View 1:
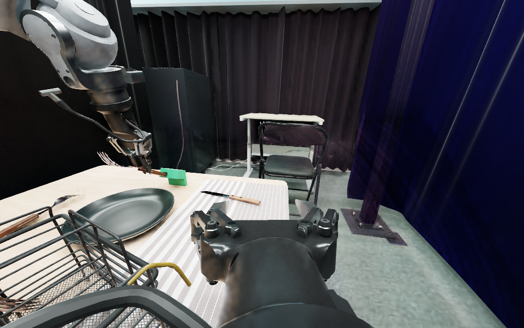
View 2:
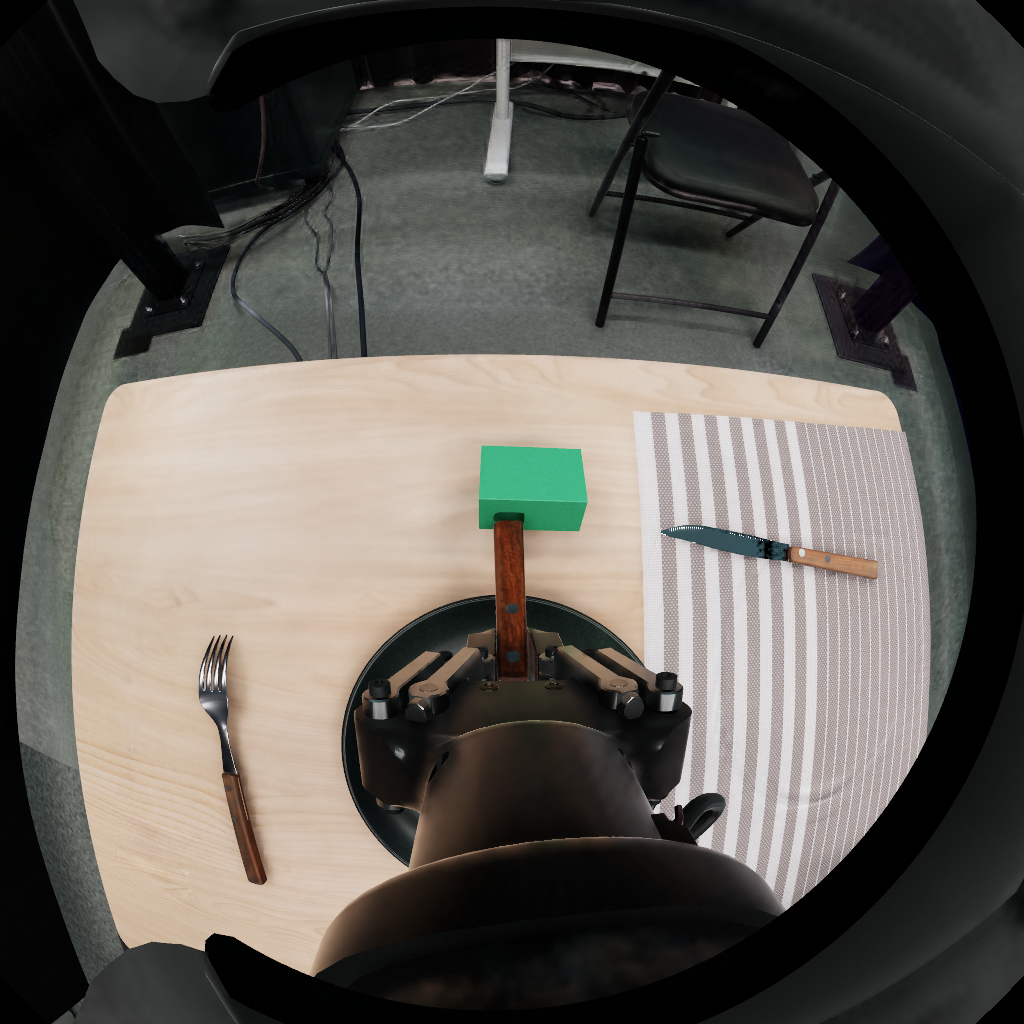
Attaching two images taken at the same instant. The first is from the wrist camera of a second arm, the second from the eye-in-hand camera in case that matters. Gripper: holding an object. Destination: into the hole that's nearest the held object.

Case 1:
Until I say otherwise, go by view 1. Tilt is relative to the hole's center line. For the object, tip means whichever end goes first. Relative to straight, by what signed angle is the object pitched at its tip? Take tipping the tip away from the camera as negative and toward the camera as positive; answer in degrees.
-2°
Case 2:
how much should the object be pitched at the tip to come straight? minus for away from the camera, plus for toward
+2°
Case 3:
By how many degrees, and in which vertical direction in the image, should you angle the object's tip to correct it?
9° up
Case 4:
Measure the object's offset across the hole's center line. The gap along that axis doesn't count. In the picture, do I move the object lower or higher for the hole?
Move it higher in the picture.
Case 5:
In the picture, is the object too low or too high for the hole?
It's too low in the picture.
